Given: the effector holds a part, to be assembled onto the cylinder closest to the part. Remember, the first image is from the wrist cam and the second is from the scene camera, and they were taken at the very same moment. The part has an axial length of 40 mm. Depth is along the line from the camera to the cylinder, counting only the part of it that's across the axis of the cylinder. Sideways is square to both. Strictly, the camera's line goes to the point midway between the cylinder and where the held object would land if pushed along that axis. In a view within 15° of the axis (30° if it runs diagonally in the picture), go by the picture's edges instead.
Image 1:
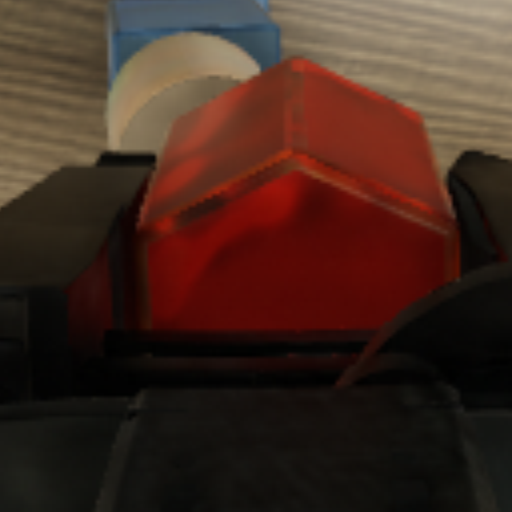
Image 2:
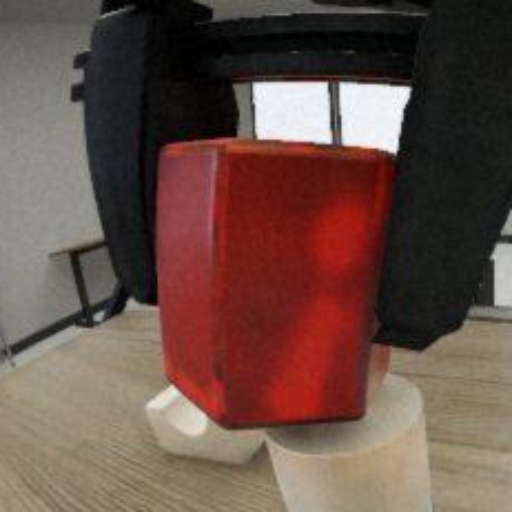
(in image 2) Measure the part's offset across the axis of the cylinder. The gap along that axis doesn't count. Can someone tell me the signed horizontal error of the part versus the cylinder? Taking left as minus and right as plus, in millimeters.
-10 mm

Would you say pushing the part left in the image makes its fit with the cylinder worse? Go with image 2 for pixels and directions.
Yes

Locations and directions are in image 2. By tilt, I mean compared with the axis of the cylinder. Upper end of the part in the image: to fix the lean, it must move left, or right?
left

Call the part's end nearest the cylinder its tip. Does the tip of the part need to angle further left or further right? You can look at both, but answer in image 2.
Further right

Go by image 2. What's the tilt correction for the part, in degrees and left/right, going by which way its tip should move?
11° right

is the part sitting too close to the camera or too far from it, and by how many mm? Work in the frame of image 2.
too far from the camera, 7 mm

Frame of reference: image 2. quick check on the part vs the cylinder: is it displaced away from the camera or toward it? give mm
away from the camera, 7 mm
